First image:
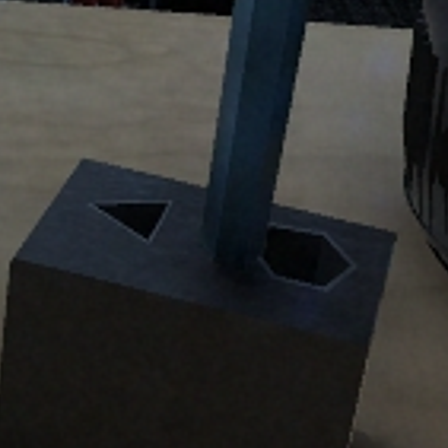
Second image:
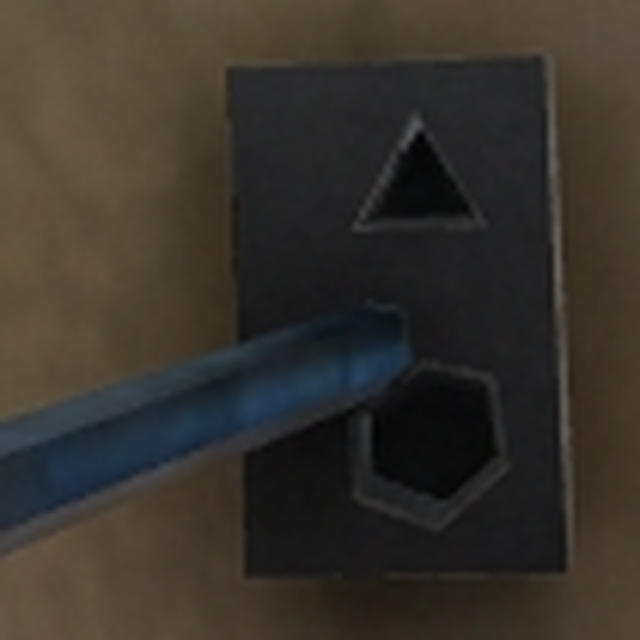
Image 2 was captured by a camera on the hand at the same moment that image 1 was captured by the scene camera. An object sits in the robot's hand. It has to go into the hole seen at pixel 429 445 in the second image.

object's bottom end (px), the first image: [230, 248]
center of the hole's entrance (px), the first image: [301, 255]
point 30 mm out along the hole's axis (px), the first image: [348, 9]
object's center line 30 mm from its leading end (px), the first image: [267, 32]
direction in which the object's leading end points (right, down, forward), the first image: [-0.13, 0.78, 0.61]
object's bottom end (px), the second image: [373, 348]
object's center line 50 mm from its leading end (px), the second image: [139, 437]
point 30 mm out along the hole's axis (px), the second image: [406, 491]
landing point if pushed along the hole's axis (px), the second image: [374, 347]
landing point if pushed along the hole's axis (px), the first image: [229, 256]
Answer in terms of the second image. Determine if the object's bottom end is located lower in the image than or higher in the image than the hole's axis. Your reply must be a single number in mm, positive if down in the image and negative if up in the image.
-7.3
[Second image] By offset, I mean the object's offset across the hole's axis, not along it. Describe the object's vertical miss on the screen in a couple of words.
Too far up
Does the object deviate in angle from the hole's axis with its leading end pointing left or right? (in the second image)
right
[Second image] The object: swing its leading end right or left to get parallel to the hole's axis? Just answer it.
left
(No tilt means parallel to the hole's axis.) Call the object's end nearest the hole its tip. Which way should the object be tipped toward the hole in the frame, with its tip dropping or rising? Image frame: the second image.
dropping
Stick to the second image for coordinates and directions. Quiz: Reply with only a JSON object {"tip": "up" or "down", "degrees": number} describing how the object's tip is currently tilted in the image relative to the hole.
{"tip": "up", "degrees": 2}
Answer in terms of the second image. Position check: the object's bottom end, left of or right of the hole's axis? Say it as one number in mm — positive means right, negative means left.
-4.0
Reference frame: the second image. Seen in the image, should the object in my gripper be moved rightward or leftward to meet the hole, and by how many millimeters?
Rightward, 4.0 mm
